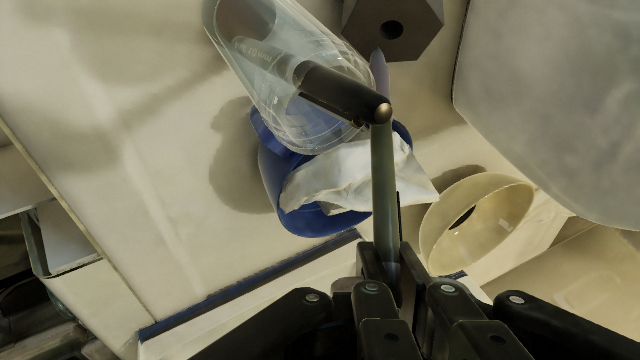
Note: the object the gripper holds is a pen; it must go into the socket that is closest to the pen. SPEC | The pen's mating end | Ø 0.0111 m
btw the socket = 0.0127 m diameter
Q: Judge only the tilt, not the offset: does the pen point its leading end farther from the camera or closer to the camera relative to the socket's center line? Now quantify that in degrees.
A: Closer, 1 degree
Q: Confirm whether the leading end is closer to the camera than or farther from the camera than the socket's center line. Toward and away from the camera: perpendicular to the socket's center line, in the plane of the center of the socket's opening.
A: Closer
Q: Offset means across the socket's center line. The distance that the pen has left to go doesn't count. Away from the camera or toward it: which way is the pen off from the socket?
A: toward
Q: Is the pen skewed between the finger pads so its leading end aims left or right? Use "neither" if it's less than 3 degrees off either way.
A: neither
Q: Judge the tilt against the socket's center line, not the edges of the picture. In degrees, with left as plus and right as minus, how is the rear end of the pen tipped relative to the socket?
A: -3°
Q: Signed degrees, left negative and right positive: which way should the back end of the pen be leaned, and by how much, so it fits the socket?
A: -3°
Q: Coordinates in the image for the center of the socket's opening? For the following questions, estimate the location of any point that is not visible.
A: [391, 30]
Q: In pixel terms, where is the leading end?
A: [376, 48]
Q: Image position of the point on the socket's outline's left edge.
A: [379, 30]
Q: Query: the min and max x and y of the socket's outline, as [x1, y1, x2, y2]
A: [379, 20, 403, 39]
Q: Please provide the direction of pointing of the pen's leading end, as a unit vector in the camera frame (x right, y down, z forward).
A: [0.03, -0.88, 0.48]
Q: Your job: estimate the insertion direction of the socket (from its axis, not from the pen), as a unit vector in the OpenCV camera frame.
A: [0.09, -0.87, 0.48]
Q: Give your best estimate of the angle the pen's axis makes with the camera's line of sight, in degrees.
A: 44 degrees
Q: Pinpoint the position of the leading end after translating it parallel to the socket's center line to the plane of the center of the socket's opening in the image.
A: [377, 28]
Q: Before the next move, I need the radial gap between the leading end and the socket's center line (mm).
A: 7.5 mm
